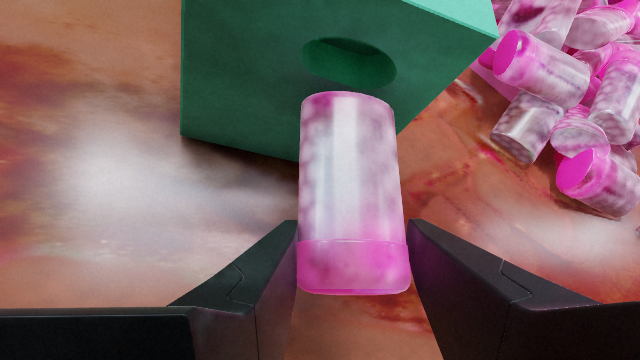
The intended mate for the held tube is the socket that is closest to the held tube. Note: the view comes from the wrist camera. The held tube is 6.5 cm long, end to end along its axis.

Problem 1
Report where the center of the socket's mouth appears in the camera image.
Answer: (350, 63)
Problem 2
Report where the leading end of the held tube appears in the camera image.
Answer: (349, 106)
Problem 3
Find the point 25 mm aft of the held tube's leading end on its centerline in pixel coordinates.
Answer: (352, 171)
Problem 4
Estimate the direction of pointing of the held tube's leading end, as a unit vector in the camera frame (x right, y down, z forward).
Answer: [0.00, -0.94, 0.34]
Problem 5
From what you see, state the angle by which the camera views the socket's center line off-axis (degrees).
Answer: 44.9°
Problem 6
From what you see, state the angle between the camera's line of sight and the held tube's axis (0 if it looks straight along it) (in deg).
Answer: 58.7°
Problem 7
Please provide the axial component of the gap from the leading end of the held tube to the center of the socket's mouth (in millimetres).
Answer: 11.9 mm
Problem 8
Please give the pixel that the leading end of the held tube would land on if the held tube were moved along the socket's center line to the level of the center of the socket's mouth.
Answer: (350, 81)
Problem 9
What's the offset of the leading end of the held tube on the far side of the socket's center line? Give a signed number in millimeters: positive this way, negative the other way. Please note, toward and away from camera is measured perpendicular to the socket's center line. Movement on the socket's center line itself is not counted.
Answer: 9.2
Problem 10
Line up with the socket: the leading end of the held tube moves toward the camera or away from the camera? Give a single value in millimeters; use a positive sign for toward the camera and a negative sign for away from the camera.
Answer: 9.2
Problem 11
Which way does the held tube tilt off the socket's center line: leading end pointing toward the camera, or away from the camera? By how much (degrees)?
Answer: toward, 7.2°
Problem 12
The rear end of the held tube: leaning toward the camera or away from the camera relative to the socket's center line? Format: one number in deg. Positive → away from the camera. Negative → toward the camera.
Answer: 7.2
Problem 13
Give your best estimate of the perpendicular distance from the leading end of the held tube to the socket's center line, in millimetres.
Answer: 9.2 mm
